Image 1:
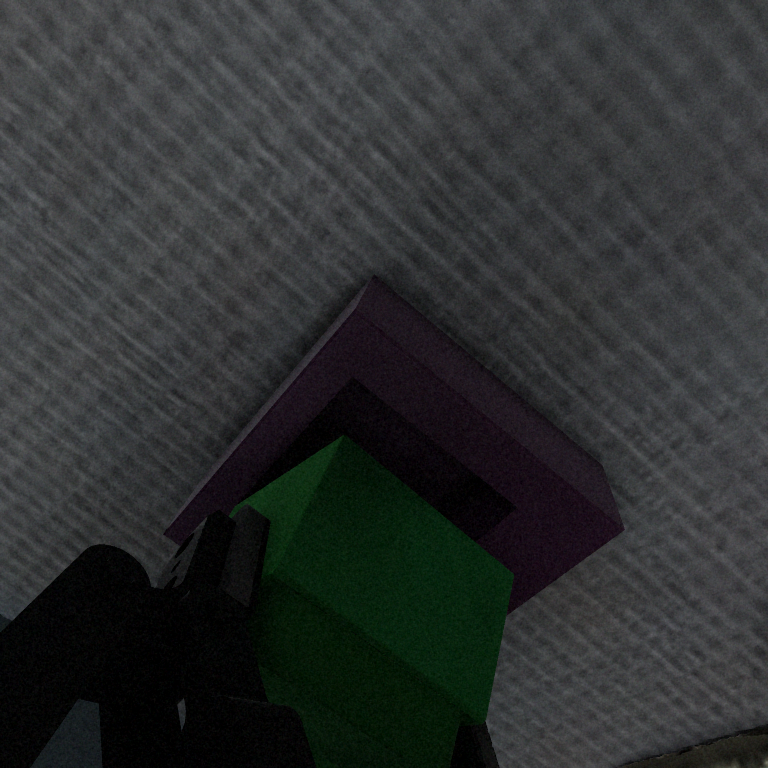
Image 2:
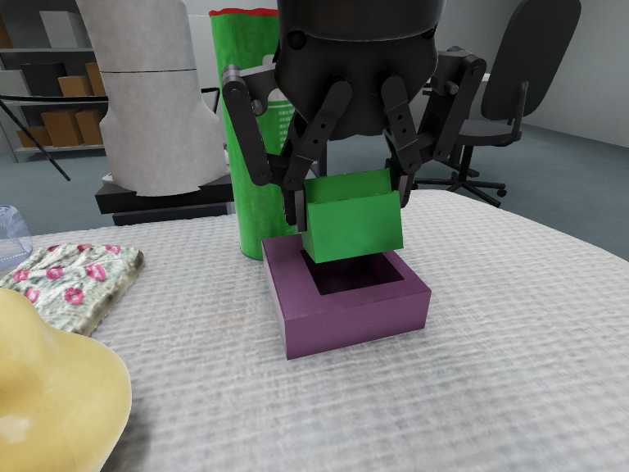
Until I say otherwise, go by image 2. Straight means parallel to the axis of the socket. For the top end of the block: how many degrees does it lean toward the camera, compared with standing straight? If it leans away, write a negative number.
-18°

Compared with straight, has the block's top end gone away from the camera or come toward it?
Away

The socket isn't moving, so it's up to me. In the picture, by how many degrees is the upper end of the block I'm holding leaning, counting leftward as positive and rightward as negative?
9°
